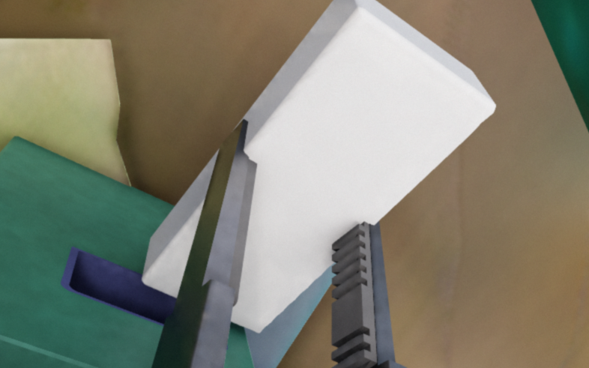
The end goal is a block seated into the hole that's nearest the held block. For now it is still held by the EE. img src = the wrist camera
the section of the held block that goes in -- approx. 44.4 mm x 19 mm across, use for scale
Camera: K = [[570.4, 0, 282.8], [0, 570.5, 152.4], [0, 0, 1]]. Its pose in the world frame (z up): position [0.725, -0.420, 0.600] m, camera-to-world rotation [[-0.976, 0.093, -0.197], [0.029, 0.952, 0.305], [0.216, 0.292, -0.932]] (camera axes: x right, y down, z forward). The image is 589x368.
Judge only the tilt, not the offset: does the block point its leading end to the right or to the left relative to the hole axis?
Left
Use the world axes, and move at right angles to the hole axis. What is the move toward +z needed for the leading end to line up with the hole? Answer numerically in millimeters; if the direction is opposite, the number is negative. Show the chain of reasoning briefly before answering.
Move to the right ≈ -13.6 mm, along [-0.80, 0.52, 0.30]
Move further from the camera ≈ -12.3 mm, along [-0.25, 0.16, -0.95]
z: -13.6 × 0.3 + -12.3 × -0.95 = 7.6 mm
Final answer: 7.6
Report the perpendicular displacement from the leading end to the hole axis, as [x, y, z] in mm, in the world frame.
[14.0, -9.0, 7.7]
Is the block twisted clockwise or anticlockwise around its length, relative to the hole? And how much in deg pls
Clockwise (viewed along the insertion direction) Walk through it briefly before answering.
Across its leading end, its midline runs from [143, 262] to [258, 312]
Matched to the hole, that would run from [143, 261] to [258, 313]
So it's rolled about 1° anticlockwise
Final answer: 1 deg anticlockwise
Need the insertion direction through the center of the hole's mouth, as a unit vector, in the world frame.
[0.54, 0.84, 0.00]
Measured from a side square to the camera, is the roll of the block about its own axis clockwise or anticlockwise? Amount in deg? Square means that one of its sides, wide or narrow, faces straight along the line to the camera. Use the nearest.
27 deg anticlockwise
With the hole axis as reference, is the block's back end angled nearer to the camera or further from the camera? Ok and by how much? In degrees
18 deg nearer
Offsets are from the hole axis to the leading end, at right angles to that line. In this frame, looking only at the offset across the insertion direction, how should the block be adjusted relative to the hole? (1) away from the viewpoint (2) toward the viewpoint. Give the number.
2
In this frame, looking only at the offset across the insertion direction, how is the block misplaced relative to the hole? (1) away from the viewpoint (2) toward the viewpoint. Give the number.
1
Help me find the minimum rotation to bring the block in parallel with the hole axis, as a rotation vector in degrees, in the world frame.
[17, -11, 2]
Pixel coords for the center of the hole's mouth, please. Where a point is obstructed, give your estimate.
[148, 297]
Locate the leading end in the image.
[203, 288]
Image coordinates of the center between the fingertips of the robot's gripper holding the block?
[300, 173]
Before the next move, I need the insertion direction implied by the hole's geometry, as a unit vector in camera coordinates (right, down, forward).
[-0.50, 0.85, 0.15]
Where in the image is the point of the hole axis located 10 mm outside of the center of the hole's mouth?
[164, 271]
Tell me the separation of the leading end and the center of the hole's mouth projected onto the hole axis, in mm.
5.8
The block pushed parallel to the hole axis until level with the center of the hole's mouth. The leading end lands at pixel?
[194, 303]
